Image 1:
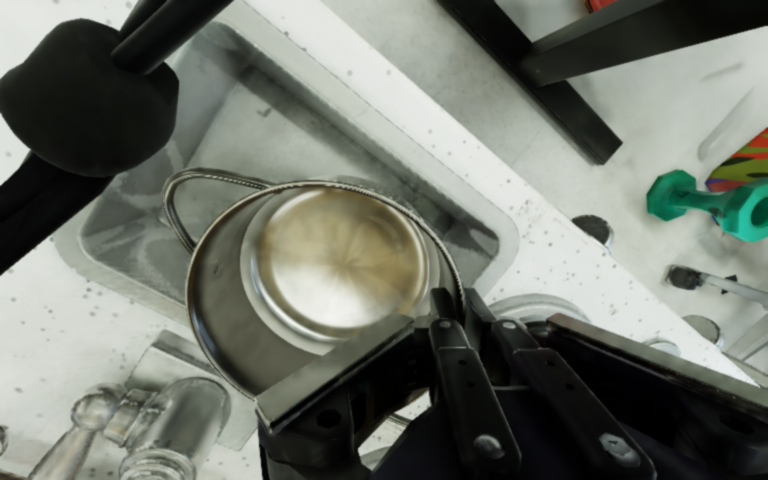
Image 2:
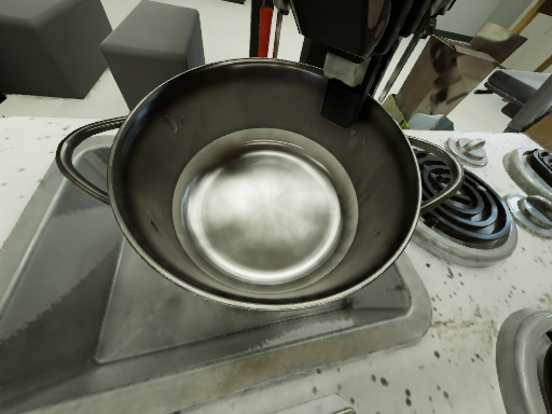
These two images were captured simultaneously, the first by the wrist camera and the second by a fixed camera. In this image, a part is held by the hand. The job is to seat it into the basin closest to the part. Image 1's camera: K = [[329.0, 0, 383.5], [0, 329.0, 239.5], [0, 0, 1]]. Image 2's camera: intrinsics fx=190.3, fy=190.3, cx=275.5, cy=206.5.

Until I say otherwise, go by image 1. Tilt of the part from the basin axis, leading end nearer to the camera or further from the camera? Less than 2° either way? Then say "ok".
nearer

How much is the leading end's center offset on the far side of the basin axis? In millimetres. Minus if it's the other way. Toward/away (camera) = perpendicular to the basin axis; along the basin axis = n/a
8

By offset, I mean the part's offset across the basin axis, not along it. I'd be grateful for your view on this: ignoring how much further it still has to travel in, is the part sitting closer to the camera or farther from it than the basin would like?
farther

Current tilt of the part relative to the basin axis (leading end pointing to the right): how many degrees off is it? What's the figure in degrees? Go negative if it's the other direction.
8

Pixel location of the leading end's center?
x=343, y=265

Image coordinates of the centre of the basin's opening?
x=307, y=244

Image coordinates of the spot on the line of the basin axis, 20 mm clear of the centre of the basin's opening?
x=304, y=255

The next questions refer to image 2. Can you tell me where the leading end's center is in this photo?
x=267, y=204

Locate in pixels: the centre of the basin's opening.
x=233, y=220

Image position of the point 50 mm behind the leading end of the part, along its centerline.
x=273, y=160

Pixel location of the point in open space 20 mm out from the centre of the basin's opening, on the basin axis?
x=232, y=204

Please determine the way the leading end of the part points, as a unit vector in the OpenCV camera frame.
[-0.10, 0.43, 0.90]

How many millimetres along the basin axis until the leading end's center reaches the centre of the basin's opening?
10 mm

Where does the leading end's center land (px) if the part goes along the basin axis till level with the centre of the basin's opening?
x=266, y=212

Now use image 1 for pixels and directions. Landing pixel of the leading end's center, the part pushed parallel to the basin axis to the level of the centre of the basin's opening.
x=342, y=259

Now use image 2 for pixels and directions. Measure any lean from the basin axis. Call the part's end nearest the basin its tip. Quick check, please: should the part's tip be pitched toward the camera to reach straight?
Yes
